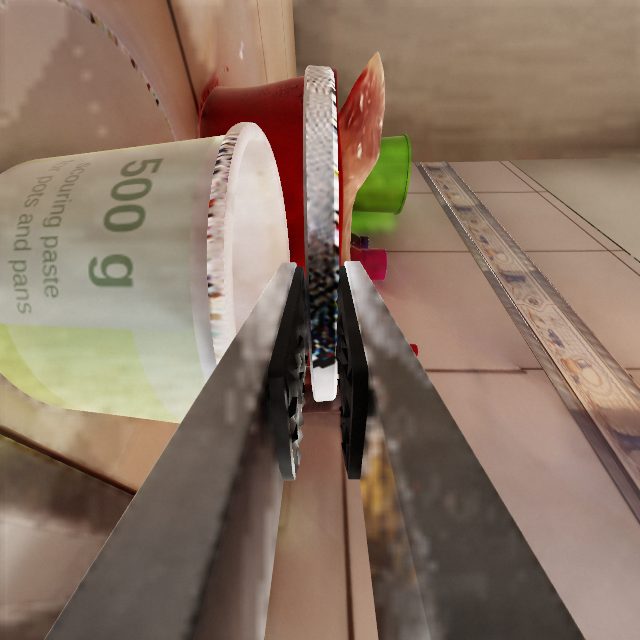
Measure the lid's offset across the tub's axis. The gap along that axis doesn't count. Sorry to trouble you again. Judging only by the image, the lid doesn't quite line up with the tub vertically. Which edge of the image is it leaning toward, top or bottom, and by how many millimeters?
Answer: Top, 16.0 mm
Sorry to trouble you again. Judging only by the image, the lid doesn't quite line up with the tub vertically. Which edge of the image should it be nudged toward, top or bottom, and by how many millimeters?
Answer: Bottom, 16.0 mm
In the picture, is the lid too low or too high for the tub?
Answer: It's too high in the picture.
